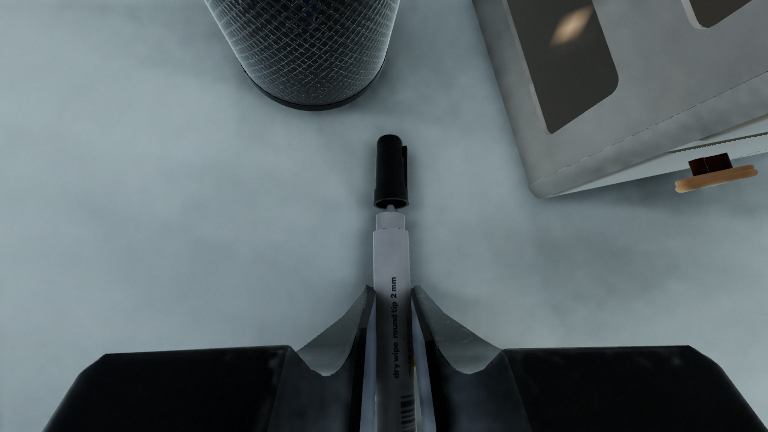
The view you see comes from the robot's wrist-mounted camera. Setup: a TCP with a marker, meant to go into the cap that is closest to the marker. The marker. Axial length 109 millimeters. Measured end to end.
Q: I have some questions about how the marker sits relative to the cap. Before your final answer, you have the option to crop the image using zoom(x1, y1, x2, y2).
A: zoom(310, 170, 460, 320)
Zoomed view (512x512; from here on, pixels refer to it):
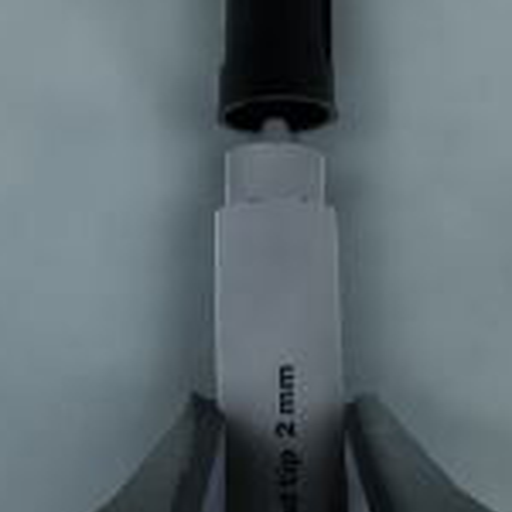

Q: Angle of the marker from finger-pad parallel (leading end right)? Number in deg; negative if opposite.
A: 0

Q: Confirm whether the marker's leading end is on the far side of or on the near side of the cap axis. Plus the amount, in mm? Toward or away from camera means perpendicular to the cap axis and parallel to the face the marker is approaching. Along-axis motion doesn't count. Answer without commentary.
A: 1.6 mm to the near side

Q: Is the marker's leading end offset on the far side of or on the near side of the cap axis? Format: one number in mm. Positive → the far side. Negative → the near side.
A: -1.6

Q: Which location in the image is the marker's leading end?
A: [274, 118]

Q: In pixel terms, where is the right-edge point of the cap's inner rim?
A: [329, 115]

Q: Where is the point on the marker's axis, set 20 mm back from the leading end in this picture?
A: [279, 266]

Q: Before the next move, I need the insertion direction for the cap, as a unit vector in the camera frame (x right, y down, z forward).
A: [-0.02, -0.96, 0.29]

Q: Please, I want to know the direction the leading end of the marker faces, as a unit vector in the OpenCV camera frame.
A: [-0.02, -0.96, 0.29]

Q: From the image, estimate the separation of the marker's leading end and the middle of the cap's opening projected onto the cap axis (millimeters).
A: 0.7

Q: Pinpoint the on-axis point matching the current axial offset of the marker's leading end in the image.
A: [277, 121]

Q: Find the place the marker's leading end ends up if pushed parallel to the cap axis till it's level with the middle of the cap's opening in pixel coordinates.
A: [274, 113]
